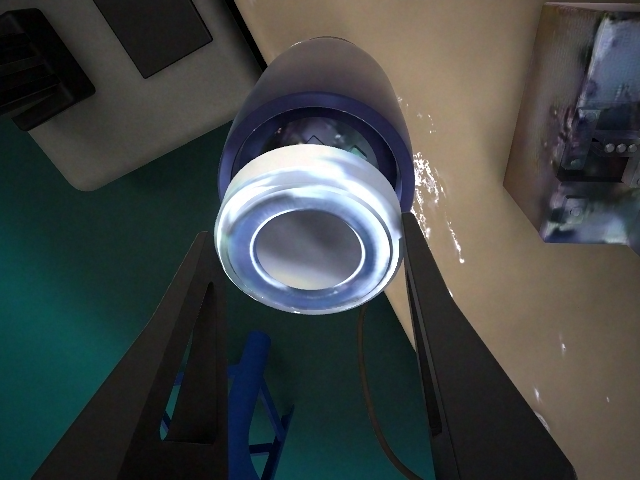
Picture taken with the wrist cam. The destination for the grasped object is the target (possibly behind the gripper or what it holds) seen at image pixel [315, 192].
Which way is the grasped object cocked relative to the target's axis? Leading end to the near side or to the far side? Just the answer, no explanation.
Near side
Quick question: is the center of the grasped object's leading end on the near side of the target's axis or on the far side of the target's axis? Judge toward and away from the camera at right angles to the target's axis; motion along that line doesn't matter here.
Far side
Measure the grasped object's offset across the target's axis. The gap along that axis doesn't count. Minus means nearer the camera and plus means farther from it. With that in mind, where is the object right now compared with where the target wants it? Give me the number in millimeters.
+4 mm
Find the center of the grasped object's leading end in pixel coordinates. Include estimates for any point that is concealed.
(311, 224)
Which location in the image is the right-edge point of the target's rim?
(400, 202)
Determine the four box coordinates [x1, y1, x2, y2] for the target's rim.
[230, 106, 400, 263]
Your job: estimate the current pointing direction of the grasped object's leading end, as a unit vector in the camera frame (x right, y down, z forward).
[0.04, -0.64, 0.77]
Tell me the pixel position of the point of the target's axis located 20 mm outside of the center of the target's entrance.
(313, 217)
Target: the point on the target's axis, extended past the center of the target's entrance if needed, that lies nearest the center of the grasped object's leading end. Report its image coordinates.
(313, 214)
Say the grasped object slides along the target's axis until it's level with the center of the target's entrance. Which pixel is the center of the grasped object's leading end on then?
(313, 202)
